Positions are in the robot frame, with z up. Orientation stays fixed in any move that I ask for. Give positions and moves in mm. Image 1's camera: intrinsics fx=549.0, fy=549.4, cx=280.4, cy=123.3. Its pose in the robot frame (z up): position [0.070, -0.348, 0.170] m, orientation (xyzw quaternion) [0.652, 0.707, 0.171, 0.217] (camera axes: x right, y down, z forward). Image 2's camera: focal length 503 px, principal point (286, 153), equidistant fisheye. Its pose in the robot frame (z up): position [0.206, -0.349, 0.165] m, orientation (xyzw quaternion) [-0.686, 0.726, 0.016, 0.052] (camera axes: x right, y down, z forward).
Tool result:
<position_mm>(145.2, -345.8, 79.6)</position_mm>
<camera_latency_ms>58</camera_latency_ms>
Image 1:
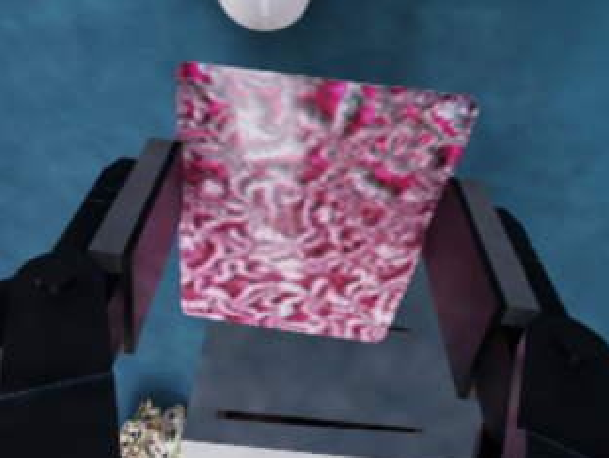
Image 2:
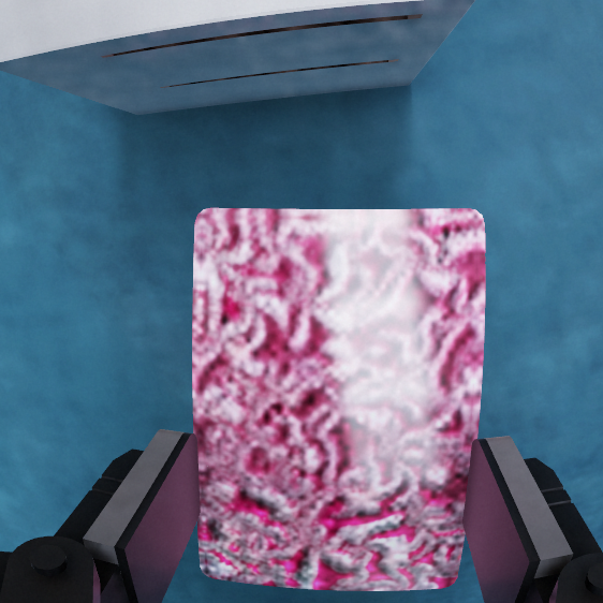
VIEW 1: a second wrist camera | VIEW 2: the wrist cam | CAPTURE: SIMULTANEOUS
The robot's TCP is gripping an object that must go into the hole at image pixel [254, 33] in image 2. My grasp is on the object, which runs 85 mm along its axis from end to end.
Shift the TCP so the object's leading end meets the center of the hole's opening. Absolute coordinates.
(178.7, -332.0, 85.7)
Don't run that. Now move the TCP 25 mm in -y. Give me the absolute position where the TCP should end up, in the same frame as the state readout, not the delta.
(145.2, -370.8, 79.6)
